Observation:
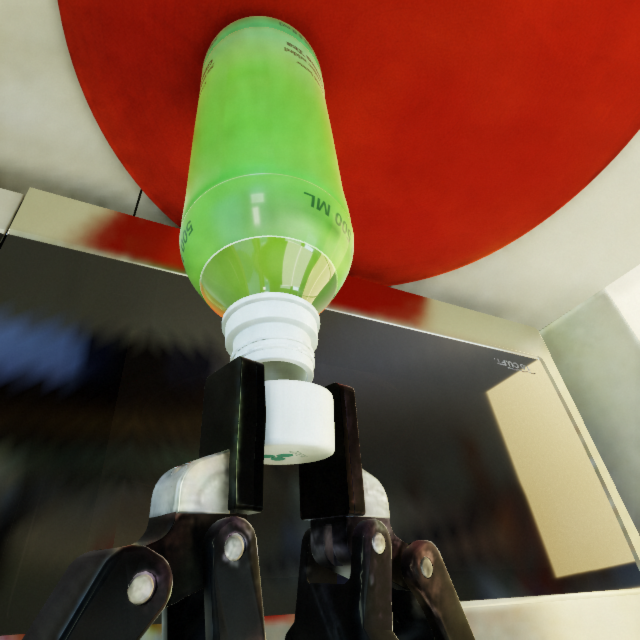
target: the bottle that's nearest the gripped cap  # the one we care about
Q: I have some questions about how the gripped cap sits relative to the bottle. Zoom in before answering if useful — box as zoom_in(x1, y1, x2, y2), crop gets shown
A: zoom_in(190, 300, 360, 470)
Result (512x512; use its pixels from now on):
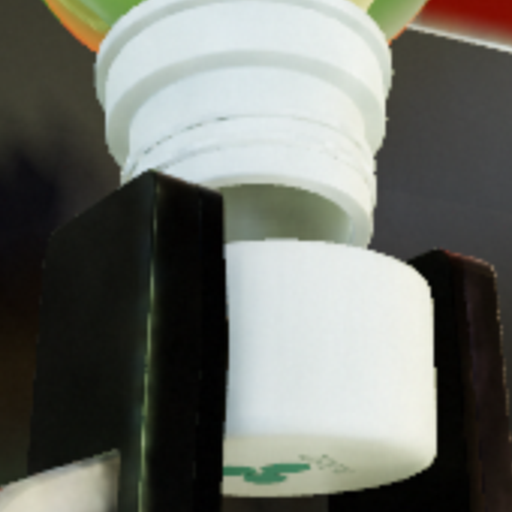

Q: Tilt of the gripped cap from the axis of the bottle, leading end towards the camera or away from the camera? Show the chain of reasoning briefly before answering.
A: If it were straight, the gripped cap would be seen about 62° from end-on
It's seen about 71° from end-on
Its back end leans 71 - 62 = 9° away from the camera, so its leading end points towards the camera
Answer: towards

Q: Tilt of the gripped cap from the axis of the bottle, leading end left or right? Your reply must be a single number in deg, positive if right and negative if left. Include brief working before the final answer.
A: Leading end at (279,289)
10 mm back along its center line: (278,390)
If it were straight, that would be at (283,384)
The difference has a component of 5.5 px left
At about 10.57 px/mm, that's 5.5 / 10.57 = 0.5 mm
Its back end leans asin(0.5 / 10) = 3° that way, so its leading end points right
Answer: 3

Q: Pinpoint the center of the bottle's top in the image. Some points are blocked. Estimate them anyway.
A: (251,239)

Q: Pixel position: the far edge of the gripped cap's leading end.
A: (281,334)

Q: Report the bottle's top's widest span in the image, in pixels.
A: 248 px

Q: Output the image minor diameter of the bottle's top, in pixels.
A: 124 px

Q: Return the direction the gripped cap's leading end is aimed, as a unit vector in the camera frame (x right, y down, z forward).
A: [-0.03, -0.88, 0.47]

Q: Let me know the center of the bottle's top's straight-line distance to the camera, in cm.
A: 13.6 cm

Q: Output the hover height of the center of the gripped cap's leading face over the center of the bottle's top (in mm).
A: 5.9 mm

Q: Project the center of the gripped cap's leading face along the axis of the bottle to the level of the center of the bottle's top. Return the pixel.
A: (276,237)
